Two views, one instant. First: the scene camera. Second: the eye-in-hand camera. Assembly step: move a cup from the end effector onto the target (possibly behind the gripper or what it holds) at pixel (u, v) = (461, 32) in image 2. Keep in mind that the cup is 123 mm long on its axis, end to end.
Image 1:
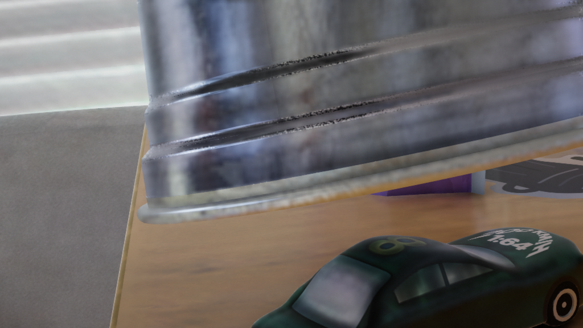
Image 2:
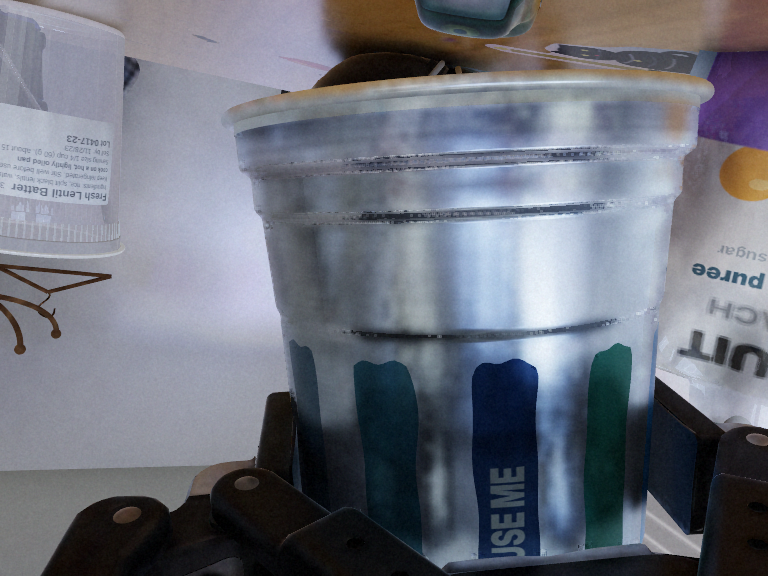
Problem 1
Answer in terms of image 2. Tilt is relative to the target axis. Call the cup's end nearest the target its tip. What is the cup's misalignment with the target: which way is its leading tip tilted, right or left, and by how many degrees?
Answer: Left, 13 degrees

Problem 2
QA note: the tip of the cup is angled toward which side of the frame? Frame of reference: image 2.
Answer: Left

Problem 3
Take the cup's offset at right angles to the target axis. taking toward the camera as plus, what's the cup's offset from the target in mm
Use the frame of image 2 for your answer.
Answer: -2.0 mm

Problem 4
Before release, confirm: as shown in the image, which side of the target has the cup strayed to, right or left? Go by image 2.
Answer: Right

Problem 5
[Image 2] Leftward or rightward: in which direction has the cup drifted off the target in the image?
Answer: Rightward
